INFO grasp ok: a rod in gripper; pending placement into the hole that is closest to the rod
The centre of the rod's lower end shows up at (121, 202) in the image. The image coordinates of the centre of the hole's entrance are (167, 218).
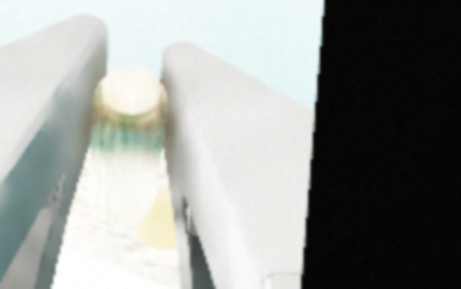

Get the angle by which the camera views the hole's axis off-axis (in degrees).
27

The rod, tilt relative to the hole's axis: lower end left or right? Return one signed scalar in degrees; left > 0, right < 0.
12

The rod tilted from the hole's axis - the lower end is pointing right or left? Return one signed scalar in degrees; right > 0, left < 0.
-12

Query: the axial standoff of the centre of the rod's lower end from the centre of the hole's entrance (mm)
3.6

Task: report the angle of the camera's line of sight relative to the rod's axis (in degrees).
28

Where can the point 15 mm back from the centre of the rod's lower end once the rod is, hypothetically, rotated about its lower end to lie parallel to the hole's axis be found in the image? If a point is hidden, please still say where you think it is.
(98, 141)

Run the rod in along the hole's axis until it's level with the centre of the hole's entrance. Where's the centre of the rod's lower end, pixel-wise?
(126, 216)

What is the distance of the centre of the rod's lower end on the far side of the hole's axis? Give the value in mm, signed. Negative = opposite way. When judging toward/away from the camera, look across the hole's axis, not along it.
2.0

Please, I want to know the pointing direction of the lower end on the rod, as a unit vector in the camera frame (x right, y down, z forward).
[-0.04, 0.60, 0.80]

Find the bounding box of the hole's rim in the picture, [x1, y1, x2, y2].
[132, 186, 201, 250]
